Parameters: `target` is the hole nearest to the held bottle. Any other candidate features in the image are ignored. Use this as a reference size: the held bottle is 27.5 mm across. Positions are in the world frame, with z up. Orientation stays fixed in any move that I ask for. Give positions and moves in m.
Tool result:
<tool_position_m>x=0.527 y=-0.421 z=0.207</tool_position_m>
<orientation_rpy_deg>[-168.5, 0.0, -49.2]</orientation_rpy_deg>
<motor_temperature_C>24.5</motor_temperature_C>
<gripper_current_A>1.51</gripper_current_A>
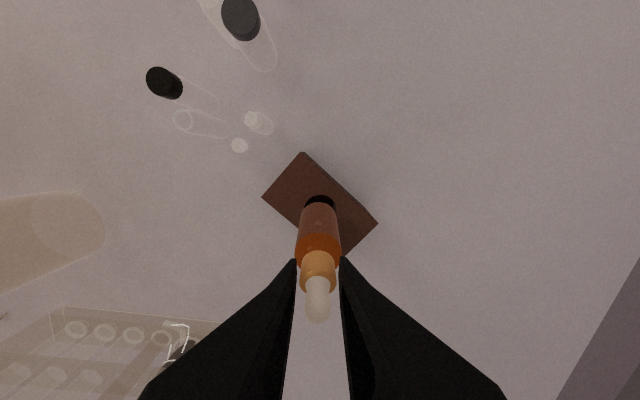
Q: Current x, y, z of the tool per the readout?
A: x=0.527 y=-0.421 z=0.207
